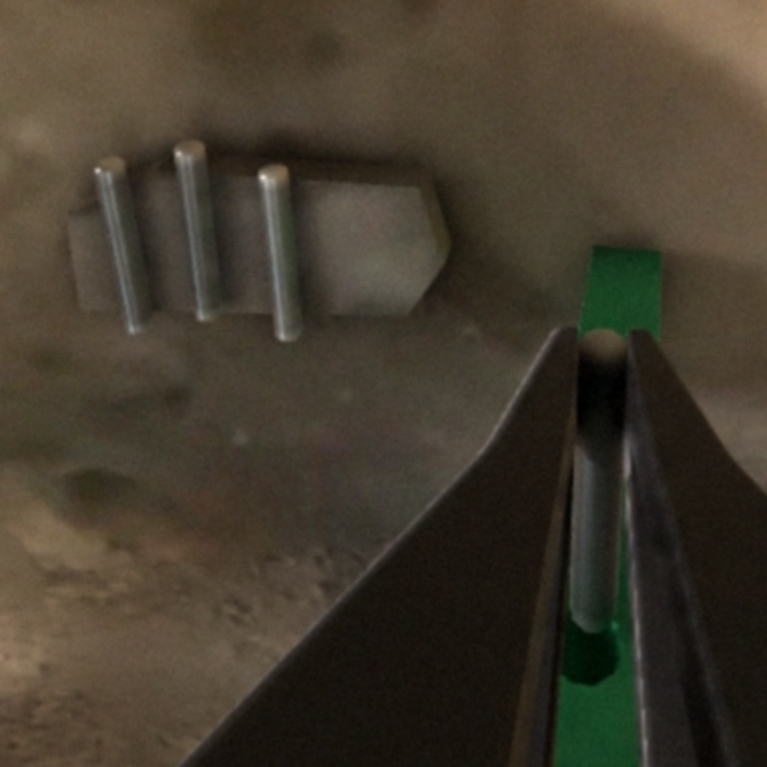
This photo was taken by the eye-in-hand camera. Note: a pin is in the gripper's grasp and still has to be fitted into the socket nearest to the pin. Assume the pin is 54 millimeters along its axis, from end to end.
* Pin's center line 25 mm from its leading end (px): [597, 499]

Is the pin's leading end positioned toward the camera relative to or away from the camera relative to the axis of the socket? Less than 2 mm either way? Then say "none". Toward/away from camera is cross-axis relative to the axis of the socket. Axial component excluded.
Away

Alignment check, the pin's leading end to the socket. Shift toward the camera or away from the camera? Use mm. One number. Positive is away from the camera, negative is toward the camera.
-3.1
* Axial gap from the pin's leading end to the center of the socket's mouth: 2.3 mm
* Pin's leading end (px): [593, 613]

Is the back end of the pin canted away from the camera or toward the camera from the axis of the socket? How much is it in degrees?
1 deg toward

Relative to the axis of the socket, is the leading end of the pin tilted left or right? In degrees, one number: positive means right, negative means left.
0
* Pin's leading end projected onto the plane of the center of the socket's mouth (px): [592, 623]
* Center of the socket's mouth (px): [586, 644]
